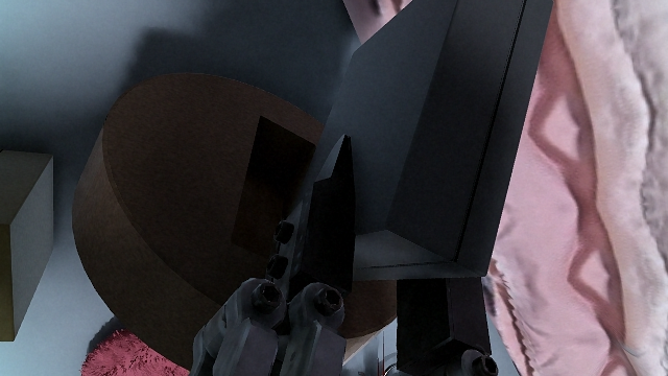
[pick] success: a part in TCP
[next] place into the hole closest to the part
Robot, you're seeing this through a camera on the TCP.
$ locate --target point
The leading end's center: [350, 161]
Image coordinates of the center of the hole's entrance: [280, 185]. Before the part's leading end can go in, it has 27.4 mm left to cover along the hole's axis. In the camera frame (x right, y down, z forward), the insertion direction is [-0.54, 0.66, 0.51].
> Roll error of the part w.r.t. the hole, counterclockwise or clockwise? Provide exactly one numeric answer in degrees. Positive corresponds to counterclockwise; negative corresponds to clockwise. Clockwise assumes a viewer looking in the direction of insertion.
0
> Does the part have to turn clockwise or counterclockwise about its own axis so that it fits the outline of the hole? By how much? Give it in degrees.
0°
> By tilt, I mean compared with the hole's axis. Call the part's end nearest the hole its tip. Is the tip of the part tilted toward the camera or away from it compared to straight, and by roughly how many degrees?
Away from the camera, 35°
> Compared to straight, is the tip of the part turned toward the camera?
No
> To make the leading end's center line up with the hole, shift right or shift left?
left
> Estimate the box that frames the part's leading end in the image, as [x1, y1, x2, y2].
[275, 51, 412, 282]
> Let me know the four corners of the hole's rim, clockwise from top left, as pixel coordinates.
[260, 114], [316, 145], [307, 277], [230, 242]
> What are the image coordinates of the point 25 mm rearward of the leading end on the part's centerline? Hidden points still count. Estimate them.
[386, 144]
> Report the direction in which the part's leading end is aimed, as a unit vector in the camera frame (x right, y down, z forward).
[-0.42, 0.17, 0.89]
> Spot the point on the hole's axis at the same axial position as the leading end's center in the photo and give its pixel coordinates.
[318, 134]
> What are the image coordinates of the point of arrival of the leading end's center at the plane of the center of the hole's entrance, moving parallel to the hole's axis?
[310, 210]
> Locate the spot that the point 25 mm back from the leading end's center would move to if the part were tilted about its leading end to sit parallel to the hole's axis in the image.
[392, 109]
